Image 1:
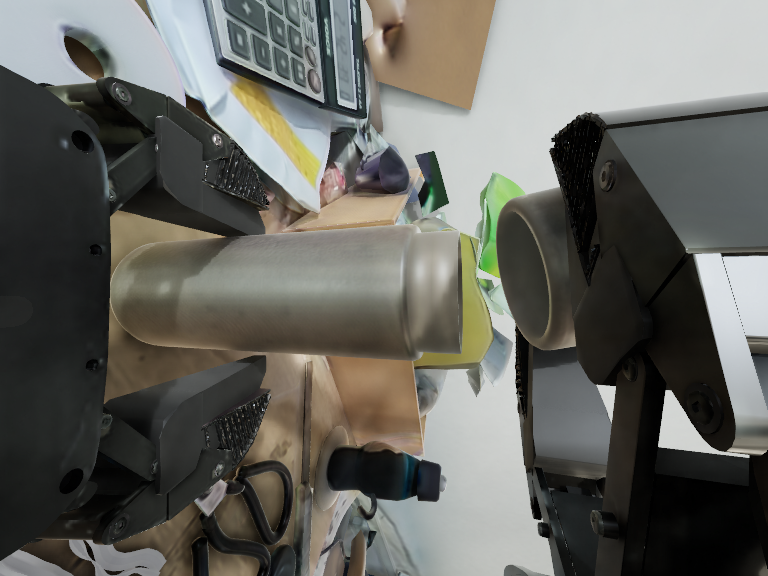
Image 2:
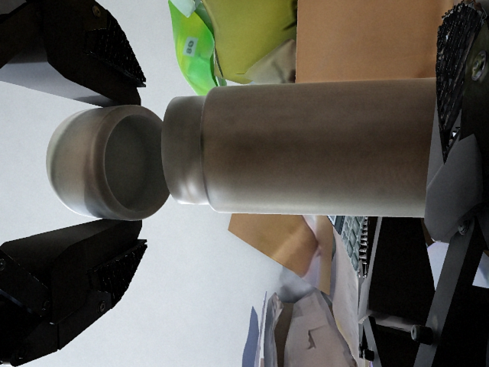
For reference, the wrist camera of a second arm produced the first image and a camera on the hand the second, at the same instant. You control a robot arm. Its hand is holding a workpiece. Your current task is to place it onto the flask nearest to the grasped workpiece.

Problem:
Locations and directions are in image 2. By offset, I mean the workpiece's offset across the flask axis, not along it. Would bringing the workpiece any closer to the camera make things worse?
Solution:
No
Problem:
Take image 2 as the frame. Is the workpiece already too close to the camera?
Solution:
No
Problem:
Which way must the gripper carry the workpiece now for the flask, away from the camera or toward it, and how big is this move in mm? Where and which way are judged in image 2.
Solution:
Toward the camera, 4.1 mm.
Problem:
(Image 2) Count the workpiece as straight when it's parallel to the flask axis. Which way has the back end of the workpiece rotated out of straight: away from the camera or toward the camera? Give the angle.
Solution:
Away from the camera, 14°
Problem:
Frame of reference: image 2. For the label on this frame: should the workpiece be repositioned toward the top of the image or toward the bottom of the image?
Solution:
Top
